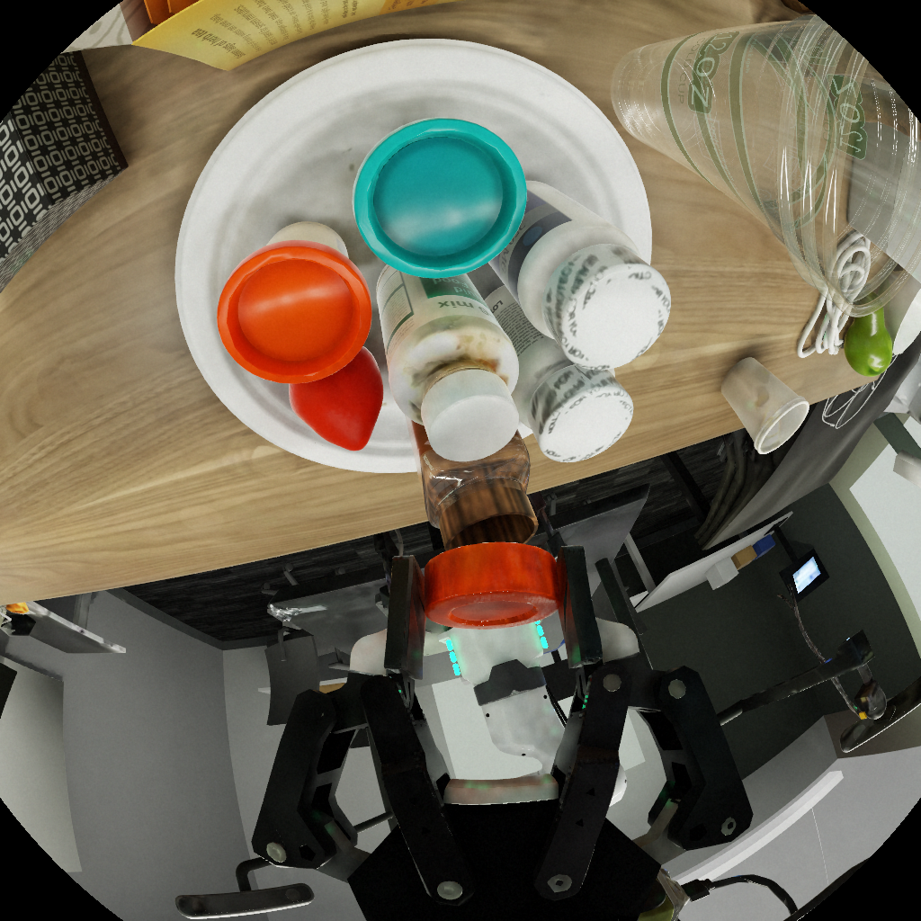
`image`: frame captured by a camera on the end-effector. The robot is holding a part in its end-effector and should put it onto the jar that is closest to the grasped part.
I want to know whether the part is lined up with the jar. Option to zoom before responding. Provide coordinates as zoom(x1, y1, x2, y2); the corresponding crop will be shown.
zoom(290, 410, 570, 690)
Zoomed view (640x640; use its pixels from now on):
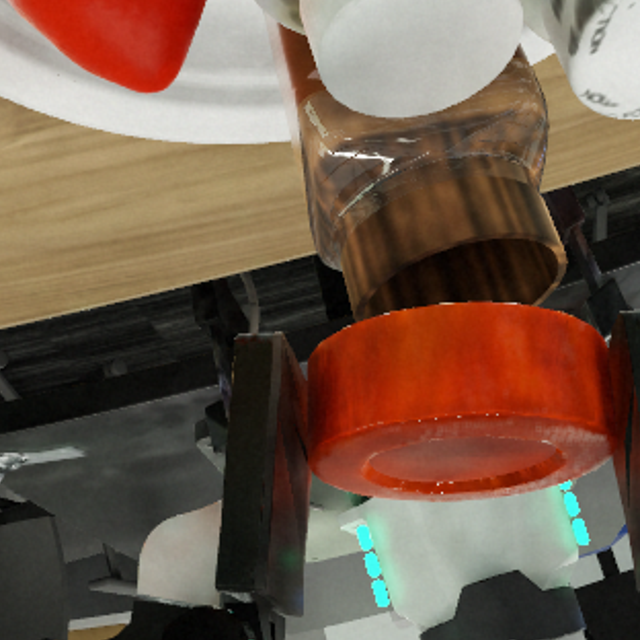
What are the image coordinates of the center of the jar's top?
(463, 296)
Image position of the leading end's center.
(457, 367)
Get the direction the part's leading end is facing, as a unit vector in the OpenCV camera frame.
[-0.02, -0.78, 0.62]
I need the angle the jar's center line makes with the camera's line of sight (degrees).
64 degrees
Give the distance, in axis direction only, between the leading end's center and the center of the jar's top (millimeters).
16.6 mm
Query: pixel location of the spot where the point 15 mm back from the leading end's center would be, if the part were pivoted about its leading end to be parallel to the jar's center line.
(487, 461)
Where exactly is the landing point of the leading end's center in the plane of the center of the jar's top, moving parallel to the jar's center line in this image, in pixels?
(427, 272)
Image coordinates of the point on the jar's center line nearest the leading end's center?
(493, 385)
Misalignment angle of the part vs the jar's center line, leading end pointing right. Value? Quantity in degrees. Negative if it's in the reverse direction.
+13
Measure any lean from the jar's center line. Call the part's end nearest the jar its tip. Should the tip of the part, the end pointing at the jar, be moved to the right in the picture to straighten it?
No
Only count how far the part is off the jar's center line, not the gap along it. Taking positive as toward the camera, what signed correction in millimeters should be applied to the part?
-12.1 mm
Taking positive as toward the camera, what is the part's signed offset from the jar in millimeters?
+12.1 mm
